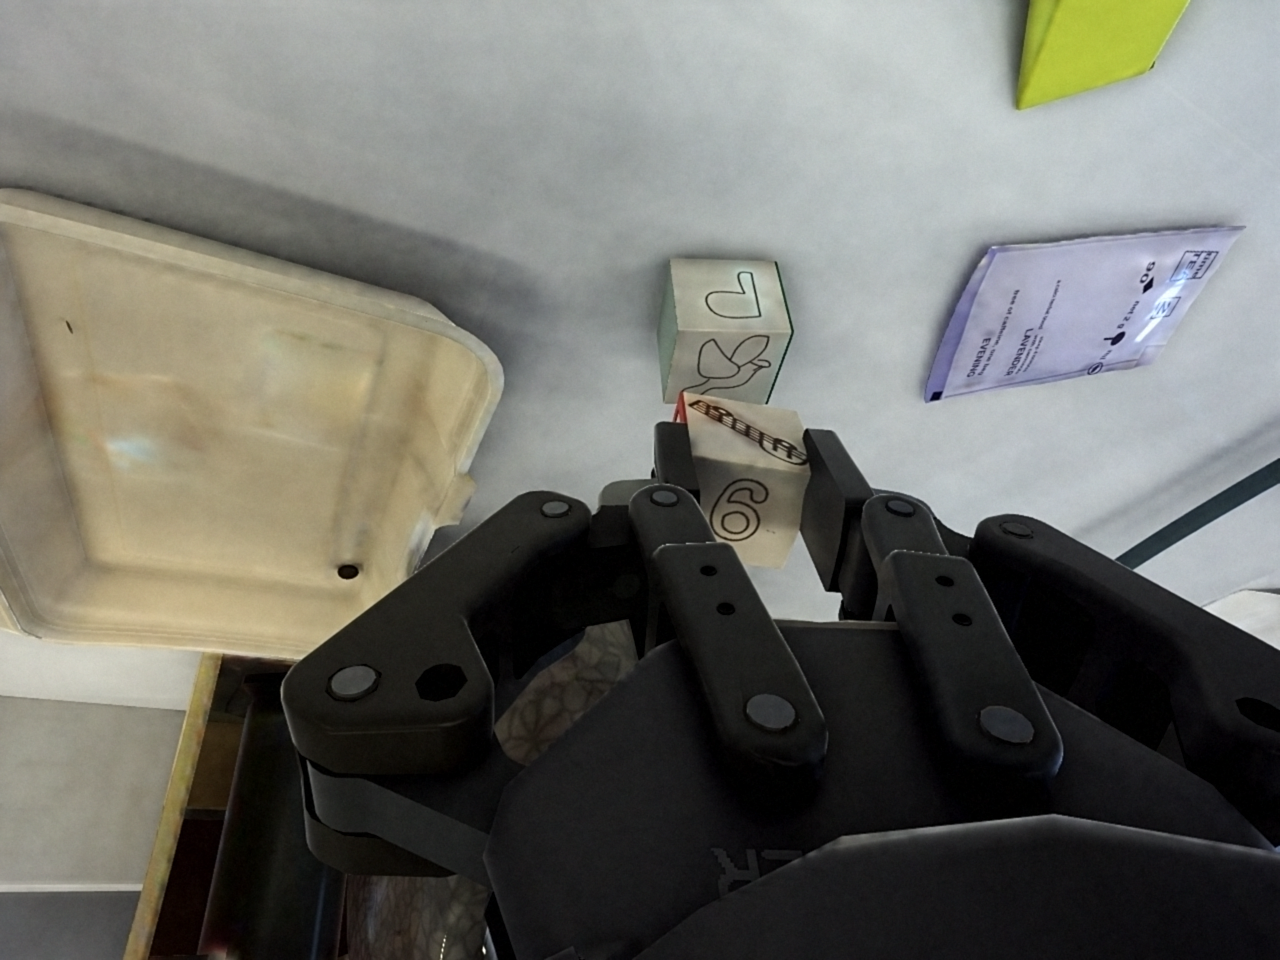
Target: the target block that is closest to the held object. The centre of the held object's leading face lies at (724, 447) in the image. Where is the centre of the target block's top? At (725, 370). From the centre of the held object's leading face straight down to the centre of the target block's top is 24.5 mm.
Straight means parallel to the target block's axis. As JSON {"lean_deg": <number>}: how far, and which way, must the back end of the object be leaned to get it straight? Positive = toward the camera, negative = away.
{"lean_deg": -20}
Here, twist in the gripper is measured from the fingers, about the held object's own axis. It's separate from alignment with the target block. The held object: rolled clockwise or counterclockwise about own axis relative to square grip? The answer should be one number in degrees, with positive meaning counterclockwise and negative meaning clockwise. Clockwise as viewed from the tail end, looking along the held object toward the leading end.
-7
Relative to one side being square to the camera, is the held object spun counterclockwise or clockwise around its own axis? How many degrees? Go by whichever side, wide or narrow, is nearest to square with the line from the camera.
Clockwise, 23°
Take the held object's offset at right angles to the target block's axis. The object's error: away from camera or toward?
Away from the camera.
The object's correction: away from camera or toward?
Toward the camera.
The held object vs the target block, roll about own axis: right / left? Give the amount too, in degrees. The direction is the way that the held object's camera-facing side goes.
Right, 6°
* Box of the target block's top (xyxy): [662, 329, 795, 406]
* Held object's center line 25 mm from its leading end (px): (735, 506)
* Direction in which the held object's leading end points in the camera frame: [0.00, -0.58, 0.81]
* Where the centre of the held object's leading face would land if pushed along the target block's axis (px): (712, 378)
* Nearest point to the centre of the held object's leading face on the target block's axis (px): (738, 439)
